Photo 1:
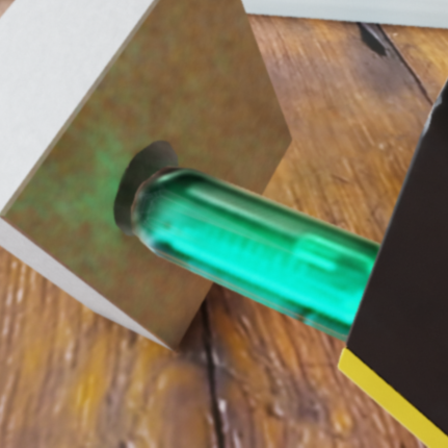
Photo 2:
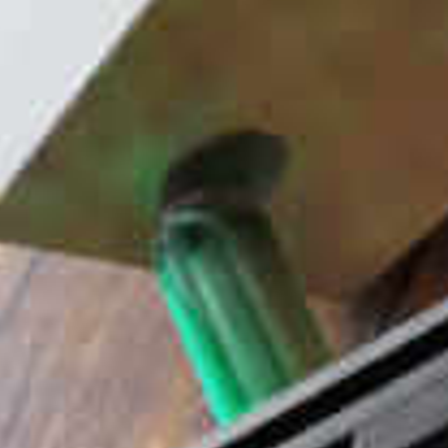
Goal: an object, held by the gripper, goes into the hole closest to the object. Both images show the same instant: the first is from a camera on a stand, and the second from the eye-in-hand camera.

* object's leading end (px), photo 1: [145, 198]
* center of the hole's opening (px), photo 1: [147, 188]
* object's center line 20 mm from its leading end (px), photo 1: [229, 234]
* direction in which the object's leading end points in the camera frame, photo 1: [-0.89, -0.33, 0.31]
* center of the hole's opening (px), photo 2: [224, 179]
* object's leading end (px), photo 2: [194, 208]
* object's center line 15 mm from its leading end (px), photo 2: [232, 290]
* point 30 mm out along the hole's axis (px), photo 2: [297, 341]
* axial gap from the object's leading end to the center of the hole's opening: 3.9 mm
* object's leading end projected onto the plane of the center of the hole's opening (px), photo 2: [186, 187]
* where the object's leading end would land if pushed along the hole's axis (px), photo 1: [129, 191]
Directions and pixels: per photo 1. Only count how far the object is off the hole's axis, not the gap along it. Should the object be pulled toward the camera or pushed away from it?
pushed
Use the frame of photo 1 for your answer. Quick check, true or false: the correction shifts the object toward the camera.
False
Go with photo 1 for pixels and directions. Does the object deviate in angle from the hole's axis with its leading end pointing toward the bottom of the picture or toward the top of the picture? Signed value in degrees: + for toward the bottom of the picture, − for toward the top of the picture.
-1
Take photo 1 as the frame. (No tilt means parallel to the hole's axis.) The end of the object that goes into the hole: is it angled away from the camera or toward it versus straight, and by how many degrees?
Toward the camera, 2°
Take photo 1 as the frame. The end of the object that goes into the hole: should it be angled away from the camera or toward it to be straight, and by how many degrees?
Away from the camera, 2°
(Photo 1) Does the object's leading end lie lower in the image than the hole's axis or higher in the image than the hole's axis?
lower
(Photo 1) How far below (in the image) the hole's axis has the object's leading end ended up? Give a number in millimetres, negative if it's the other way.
+2.1
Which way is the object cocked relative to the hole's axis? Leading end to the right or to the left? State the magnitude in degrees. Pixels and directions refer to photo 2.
1 degree left
